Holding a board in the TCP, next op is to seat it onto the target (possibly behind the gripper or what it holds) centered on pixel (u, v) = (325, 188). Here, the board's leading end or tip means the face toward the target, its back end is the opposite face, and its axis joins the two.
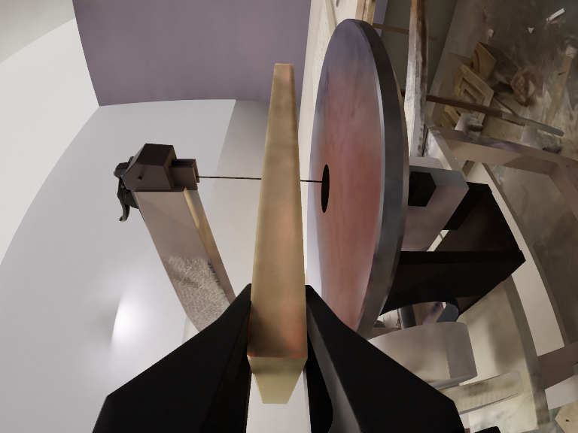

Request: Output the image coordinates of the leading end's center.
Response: (291, 210)
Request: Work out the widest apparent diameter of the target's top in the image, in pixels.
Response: 342 px
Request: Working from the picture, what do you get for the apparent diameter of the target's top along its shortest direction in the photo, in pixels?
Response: 73 px
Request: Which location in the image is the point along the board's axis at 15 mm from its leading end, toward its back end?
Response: (270, 210)
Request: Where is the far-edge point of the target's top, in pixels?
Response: (307, 192)
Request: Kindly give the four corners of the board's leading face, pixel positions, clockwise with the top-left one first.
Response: (293, 64), (307, 355), (287, 408), (287, 175)
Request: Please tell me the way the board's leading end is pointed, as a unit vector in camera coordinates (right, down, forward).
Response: [1.00, 0.03, 0.04]
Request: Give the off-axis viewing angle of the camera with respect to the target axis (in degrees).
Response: 81 degrees
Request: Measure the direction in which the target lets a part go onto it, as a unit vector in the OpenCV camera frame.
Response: [1.00, 0.04, 0.05]
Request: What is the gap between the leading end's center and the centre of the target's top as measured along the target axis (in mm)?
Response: 24.3 mm
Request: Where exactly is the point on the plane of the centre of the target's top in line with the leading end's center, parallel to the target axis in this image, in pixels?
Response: (324, 212)
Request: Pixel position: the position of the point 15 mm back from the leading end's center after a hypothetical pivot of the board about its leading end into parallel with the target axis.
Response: (270, 210)
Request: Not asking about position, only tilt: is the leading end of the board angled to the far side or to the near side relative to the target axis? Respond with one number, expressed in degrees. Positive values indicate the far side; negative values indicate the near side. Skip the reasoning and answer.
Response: 0
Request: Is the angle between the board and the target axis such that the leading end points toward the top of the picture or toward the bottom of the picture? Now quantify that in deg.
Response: Up, 1 degree
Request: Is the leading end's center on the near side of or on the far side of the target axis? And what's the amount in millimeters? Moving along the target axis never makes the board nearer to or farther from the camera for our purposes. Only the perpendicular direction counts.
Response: Unclear from this view: probably between 17.0 mm to the near side and 2.0 mm to the far side. A closer look or another angle would help.
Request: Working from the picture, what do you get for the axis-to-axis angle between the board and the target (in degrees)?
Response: 1 degree
